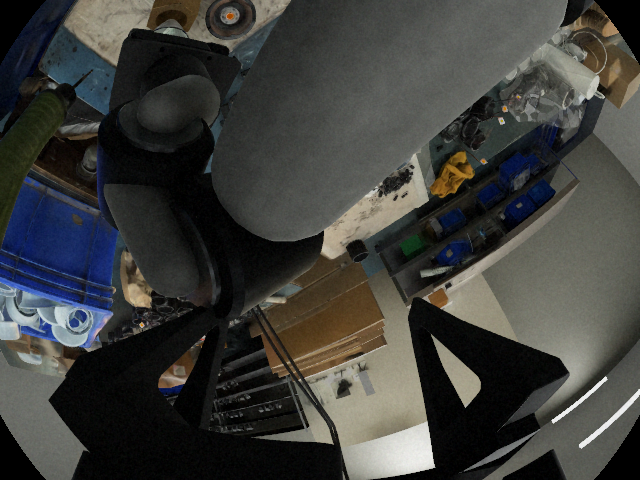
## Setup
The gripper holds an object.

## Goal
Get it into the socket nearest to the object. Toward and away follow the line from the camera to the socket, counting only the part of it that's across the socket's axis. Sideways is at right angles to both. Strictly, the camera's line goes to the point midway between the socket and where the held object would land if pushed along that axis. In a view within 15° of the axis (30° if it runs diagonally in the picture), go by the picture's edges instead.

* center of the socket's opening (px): (171, 20)
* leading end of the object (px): (171, 22)
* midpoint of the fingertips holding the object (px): (164, 46)
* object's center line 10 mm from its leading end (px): (169, 28)
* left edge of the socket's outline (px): (155, 20)
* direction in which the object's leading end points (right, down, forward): [-0.10, -0.99, -0.09]
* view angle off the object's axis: 45 deg
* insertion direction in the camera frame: [-0.09, -0.99, -0.12]
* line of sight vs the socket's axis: 46 deg
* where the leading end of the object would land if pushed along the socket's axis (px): (171, 21)
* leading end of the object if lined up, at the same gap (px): (170, 22)
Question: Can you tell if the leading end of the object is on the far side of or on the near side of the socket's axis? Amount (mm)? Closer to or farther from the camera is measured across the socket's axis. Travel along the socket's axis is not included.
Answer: 2 mm to the far side
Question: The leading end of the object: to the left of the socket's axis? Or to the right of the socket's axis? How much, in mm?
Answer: 1 mm right
